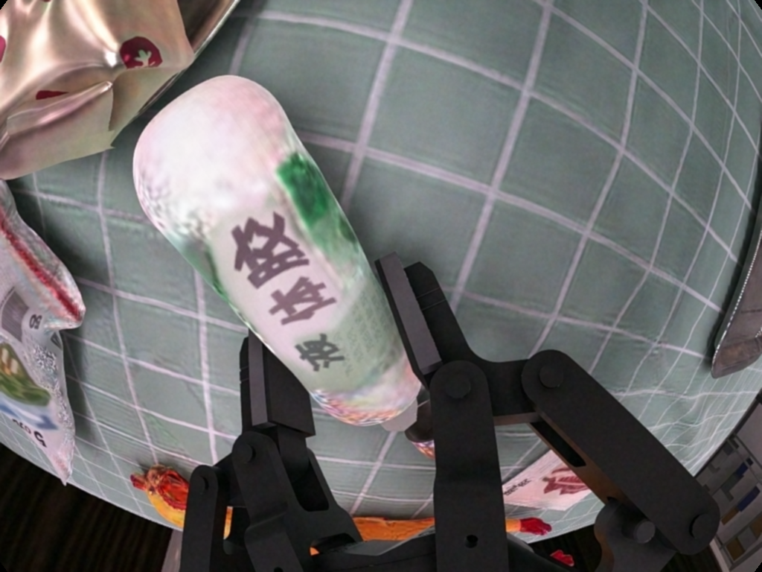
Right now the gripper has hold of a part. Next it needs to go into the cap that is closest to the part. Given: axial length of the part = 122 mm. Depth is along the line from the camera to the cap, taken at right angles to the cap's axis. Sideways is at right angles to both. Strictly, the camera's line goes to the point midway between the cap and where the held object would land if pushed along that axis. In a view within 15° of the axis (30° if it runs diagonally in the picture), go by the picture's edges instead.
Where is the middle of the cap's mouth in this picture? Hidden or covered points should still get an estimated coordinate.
[428, 420]

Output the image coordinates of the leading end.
[399, 411]

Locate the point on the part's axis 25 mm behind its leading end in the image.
[371, 377]

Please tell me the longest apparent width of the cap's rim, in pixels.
46

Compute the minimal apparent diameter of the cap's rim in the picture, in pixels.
34

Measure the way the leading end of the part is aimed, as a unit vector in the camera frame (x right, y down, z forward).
[0.41, 0.72, 0.56]

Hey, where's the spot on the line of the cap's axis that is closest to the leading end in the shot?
[416, 402]

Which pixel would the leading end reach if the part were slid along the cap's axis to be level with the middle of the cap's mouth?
[412, 428]

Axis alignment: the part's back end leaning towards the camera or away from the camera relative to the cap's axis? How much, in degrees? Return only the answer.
9° towards

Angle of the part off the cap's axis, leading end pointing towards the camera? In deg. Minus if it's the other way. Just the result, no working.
-9
